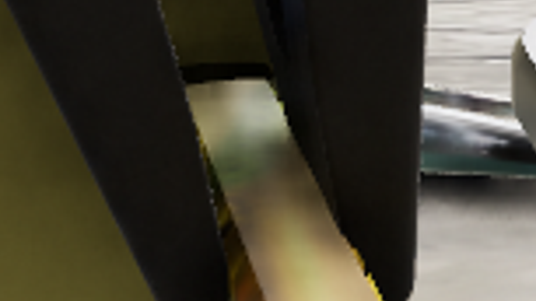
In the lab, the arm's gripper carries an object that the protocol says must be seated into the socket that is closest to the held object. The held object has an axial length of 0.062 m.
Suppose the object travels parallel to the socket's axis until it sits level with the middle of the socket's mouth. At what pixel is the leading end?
(224, 112)
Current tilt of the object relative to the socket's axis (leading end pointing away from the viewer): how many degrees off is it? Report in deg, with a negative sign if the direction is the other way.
1
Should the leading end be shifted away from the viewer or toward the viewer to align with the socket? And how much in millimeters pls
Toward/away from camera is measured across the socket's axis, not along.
0 mm
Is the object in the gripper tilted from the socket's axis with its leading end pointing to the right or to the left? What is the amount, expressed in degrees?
8 degrees left
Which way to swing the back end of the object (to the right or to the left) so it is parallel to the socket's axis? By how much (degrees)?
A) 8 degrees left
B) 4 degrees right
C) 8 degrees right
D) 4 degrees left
A
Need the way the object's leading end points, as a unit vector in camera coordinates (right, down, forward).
[-0.09, -0.31, 0.95]
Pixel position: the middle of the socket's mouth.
(221, 115)
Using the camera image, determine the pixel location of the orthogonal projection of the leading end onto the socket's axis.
(221, 124)
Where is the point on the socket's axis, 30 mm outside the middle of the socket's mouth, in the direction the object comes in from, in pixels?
(221, 292)
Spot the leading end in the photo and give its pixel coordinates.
(224, 121)
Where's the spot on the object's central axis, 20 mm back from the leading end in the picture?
(270, 228)
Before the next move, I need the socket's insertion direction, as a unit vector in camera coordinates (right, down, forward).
[0.04, -0.33, 0.94]
